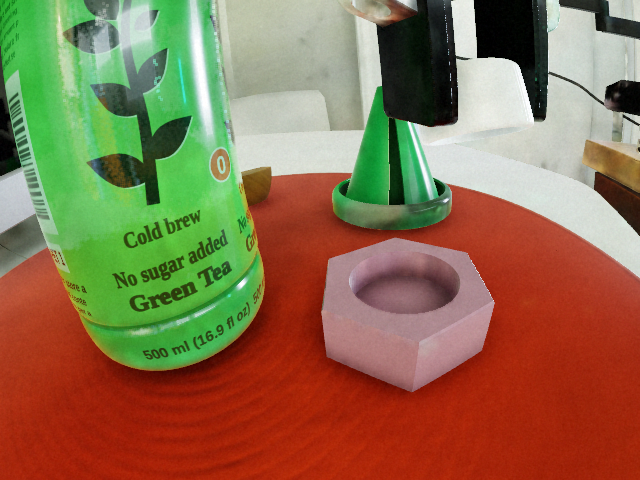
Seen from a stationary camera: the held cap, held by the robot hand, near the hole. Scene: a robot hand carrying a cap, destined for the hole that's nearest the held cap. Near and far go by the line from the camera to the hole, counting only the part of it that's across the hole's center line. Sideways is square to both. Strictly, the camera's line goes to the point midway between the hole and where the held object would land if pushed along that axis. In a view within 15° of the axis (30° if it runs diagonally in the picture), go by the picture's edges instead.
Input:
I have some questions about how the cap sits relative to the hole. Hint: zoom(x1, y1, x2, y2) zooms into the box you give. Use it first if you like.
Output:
zoom(310, 40, 640, 370)
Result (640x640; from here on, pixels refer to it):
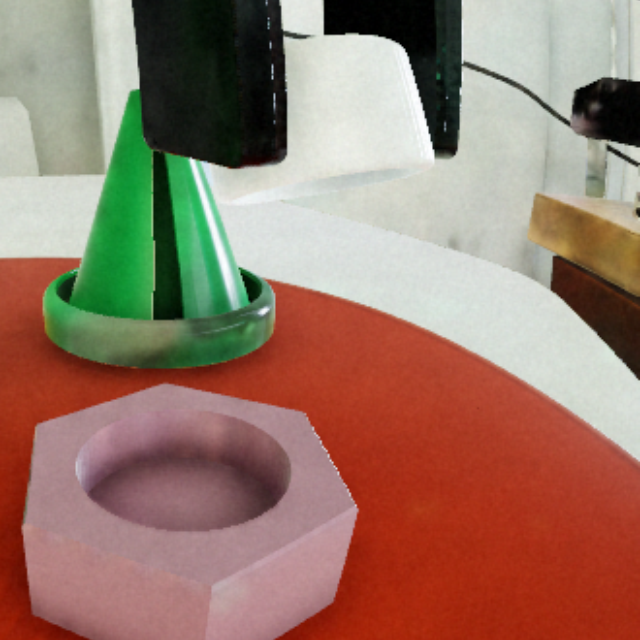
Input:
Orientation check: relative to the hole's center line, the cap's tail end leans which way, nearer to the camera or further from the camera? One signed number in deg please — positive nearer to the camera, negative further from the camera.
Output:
-14
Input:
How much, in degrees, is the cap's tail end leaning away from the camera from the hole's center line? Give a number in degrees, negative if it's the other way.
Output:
14
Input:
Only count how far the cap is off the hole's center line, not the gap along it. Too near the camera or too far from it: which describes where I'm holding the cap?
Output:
Too far from it.
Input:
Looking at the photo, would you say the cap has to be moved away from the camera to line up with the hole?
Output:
No
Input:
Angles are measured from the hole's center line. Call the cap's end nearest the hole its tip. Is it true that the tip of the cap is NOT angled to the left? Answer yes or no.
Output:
yes
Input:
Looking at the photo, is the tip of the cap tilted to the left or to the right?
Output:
To the right.
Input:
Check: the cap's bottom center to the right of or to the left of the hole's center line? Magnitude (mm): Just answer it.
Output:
Right, 18.1 mm
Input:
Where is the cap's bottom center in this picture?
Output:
(327, 186)
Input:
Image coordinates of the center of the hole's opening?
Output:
(184, 461)
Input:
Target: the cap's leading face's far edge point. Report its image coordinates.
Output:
(322, 194)
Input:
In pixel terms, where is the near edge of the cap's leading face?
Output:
(333, 174)
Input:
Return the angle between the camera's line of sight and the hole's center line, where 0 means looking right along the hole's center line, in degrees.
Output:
56°
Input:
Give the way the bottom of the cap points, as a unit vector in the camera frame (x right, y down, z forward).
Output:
[0.21, 0.97, 0.14]
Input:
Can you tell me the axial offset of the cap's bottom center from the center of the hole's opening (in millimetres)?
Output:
39.5 mm
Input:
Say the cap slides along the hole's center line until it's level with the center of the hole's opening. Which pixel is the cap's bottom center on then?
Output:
(304, 443)
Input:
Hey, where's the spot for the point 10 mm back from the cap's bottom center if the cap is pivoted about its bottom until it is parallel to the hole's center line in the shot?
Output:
(328, 111)
